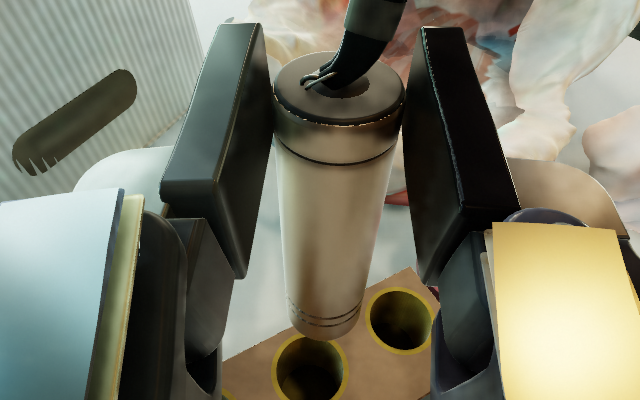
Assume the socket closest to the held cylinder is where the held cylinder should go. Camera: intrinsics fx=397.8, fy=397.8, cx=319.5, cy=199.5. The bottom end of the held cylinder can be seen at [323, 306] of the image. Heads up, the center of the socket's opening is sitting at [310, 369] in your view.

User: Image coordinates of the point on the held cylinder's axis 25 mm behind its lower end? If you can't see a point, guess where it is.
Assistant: [326, 267]

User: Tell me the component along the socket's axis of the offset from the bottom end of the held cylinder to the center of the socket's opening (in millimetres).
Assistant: 32.1 mm

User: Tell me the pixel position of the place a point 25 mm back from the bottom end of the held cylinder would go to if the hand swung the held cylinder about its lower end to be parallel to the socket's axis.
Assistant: [326, 269]

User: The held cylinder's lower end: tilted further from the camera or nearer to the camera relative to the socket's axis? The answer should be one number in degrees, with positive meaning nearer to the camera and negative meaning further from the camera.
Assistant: 2

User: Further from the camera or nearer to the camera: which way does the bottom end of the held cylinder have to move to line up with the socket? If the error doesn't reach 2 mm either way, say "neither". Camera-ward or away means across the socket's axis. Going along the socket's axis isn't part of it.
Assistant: nearer

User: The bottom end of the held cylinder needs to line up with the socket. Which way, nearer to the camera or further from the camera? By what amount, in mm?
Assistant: nearer, 11.5 mm

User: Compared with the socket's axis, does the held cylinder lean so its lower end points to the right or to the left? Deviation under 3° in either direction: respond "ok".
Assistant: ok
